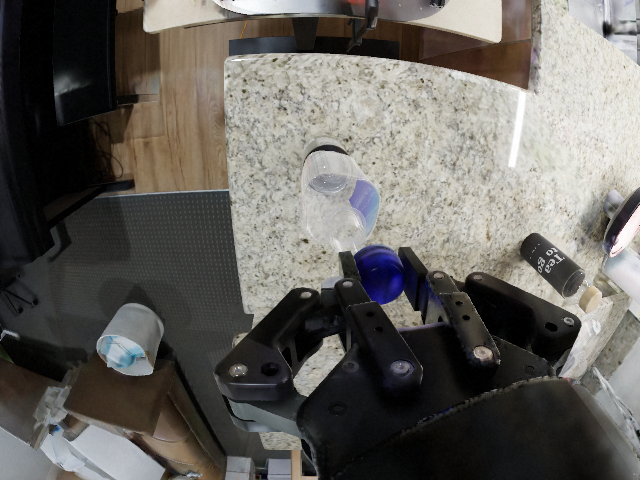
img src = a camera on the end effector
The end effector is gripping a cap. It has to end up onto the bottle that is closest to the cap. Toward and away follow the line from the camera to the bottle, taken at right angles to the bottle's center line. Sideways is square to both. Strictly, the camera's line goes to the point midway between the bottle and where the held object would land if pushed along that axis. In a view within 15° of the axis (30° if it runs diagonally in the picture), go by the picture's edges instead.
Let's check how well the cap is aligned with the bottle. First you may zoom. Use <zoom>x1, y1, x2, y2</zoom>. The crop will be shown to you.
<zoom>310, 190, 420, 300</zoom>
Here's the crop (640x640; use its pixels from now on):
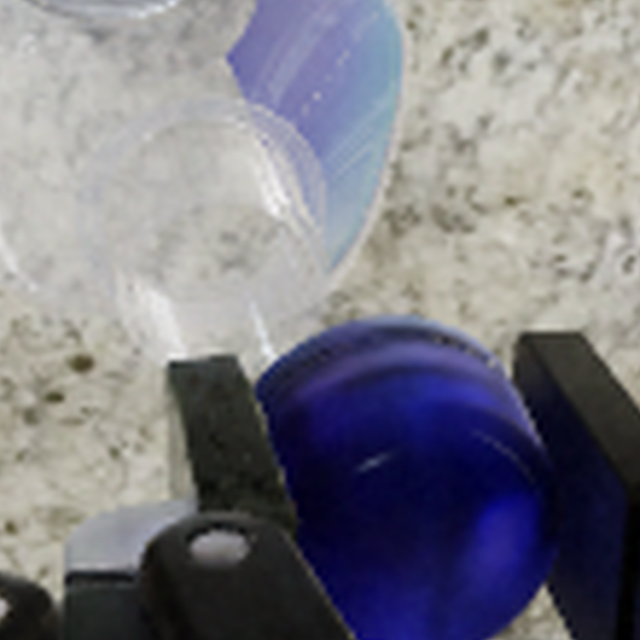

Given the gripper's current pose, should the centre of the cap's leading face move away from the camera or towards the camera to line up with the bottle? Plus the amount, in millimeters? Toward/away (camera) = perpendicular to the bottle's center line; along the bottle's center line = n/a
4.3 mm towards

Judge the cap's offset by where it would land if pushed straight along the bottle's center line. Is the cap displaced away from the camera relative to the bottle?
Yes

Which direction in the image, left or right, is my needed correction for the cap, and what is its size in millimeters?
Left, 9.9 mm

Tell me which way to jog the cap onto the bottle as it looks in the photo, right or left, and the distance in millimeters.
Left, 9.9 millimeters
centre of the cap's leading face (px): [376, 447]
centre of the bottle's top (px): [224, 288]
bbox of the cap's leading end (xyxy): [227, 313, 521, 569]
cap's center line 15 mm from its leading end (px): [408, 532]
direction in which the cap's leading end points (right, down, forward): [-0.05, -0.46, 0.89]
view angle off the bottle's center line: 29 degrees
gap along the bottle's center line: 34.3 mm
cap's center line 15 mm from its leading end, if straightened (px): [409, 533]
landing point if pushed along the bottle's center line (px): [314, 290]
